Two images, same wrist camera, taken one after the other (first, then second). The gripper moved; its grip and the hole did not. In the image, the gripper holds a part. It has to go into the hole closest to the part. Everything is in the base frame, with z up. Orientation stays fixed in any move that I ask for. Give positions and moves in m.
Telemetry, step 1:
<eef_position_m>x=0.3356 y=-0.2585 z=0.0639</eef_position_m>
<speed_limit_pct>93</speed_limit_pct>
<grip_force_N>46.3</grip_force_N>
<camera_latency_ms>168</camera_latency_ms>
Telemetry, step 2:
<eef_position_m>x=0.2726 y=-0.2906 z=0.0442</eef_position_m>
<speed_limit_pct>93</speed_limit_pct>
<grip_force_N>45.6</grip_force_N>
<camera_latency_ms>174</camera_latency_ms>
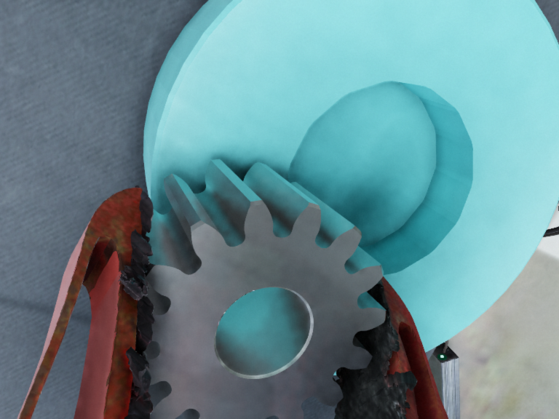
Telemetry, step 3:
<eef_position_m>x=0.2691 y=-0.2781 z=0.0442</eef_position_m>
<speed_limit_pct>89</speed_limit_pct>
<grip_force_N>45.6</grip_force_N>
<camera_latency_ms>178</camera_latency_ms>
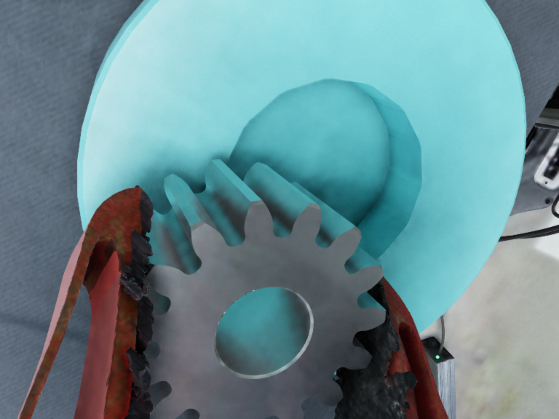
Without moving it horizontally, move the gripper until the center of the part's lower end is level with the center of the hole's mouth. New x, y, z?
x=0.2691 y=-0.2781 z=0.0378
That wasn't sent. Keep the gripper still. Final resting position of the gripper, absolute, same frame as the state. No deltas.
x=0.2691 y=-0.2781 z=0.0442
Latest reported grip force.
45.6 N
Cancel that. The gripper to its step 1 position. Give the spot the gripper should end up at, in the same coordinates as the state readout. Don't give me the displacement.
x=0.3356 y=-0.2585 z=0.0639
